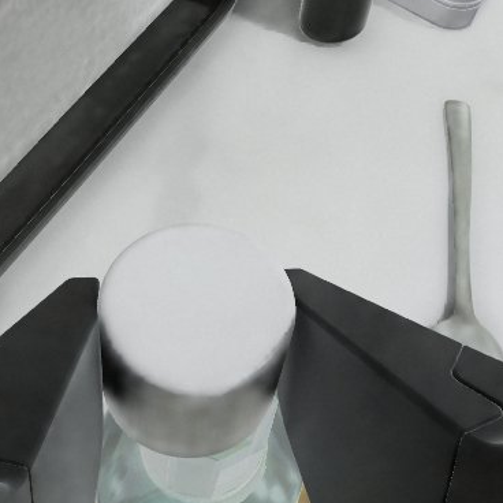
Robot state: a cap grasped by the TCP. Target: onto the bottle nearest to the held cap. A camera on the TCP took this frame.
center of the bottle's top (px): (212, 408)
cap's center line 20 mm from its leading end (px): (196, 305)
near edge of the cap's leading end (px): (173, 458)
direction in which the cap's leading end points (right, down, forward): [0.04, 0.69, 0.73]
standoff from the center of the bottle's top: 3 mm
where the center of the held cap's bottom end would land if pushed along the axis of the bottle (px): (187, 387)
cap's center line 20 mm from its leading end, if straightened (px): (197, 314)
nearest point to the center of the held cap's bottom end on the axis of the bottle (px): (214, 399)
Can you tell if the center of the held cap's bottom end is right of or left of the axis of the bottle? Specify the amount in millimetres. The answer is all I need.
left, 4 mm
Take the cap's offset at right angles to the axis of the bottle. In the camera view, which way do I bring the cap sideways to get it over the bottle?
To the right
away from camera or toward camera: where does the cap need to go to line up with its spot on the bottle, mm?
toward camera, 2 mm
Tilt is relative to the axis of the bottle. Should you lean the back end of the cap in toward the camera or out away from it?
toward
